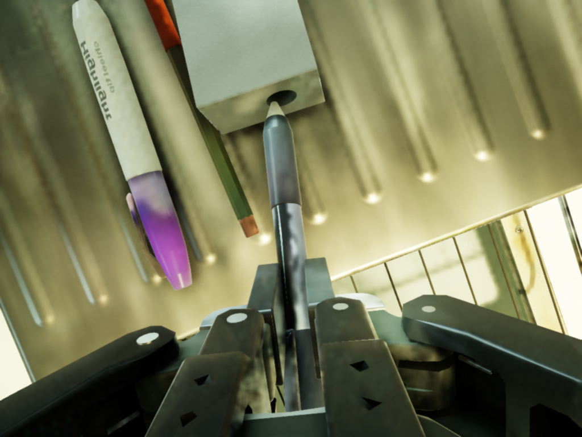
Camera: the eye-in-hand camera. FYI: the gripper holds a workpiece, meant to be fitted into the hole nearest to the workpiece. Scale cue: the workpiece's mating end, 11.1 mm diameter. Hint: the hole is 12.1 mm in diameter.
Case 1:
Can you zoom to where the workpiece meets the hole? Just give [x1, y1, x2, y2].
[200, 80, 320, 200]
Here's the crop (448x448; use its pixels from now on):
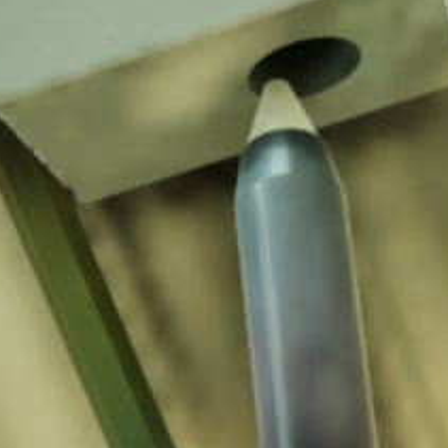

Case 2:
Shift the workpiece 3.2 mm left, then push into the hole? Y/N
No. That move goes the wrong way. Tilt the workpiece's back end 7° right and 9° away from the camera, pivoting on its leading end. Move the workpiece 3.2 mm right. Then guide it straight in.
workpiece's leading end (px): (276,84)
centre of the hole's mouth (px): (304,69)
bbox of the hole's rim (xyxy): [247, 36, 361, 99]
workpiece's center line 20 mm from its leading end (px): (296,256)
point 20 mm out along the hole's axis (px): (353,247)
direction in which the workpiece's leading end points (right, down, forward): [-0.11, -0.93, 0.34]
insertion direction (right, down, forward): [-0.25, -0.95, 0.20]
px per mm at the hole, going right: 9.7
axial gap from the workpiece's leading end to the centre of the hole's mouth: 0.6 mm
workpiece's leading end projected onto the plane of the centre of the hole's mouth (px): (274,79)
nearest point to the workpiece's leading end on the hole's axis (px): (305,74)
